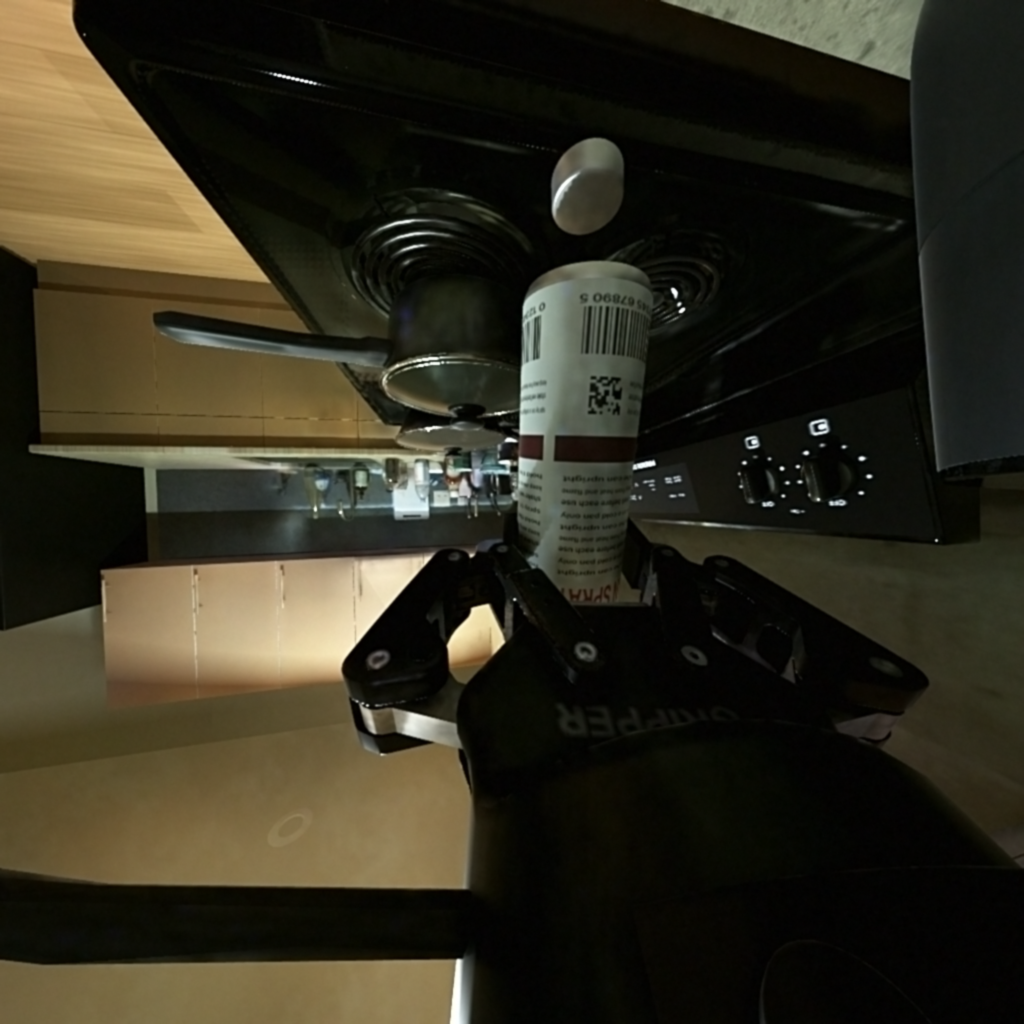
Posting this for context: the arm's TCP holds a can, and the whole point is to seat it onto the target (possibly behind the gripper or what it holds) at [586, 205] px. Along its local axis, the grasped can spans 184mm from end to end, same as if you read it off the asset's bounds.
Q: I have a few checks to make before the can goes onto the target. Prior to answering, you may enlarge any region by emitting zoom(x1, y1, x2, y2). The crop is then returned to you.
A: zoom(370, 110, 880, 620)
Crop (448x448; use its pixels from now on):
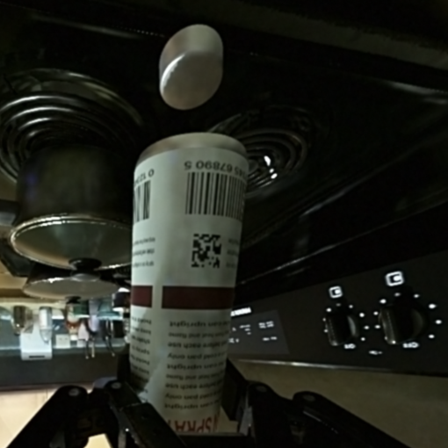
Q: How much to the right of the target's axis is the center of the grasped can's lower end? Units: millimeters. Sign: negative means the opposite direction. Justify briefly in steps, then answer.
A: Leading end at (190, 160), target at (190, 84)
Gap along the axis ≈ 22.9 mm
Pushed straight on, it lands at (189, 111)
Its miss has a component of 2.0 px left
Scale that way ≈ 2.34 px/mm
Offset = 2.0 / 2.34 = 0.9 mm
Answer: -0.9
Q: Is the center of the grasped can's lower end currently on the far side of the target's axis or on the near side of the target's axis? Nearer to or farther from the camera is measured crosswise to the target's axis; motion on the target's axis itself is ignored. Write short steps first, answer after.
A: Leading end at (190, 160), target at (190, 84)
Gap along the axis ≈ 22.9 mm
Pushed straight on, it lands at (189, 111)
Its miss has a component of 27.3 px to the far side
Scale that way ≈ 1.97 px/mm
Offset = 27.3 / 1.97 = 13.9 mm
Answer: Far side
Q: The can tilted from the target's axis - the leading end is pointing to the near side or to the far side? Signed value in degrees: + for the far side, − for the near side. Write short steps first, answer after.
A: If it were straight, the can would be seen about 56° from end-on
It's seen about 69° from end-on
Its tail end leans 69 - 56 = 13° to the far side, so its leading end points to the near side
Answer: -13
